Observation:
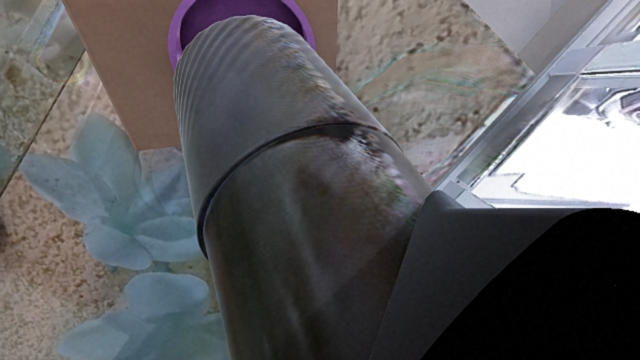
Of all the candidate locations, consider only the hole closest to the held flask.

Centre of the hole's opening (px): [246, 59]
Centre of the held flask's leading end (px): [252, 93]
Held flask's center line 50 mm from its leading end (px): [278, 145]
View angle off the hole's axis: 21.5°
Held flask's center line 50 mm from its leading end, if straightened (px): [257, 146]
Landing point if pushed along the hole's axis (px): [249, 64]
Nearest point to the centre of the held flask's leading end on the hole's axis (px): [248, 87]

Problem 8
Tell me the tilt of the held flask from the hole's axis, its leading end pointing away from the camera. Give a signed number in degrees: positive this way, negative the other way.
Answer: -0.5

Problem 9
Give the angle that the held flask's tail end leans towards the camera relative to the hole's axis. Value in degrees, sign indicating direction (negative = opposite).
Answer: -0.5

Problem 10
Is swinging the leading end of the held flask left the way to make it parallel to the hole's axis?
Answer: No

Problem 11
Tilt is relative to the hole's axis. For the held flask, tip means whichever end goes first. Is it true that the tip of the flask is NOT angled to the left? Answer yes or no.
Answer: no

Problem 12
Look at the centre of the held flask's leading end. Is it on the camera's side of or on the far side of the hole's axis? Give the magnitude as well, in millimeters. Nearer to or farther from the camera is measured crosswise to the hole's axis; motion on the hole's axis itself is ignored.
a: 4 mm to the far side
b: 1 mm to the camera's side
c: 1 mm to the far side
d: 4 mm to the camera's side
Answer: a

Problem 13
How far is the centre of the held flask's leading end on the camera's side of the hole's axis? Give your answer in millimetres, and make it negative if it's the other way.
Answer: -4
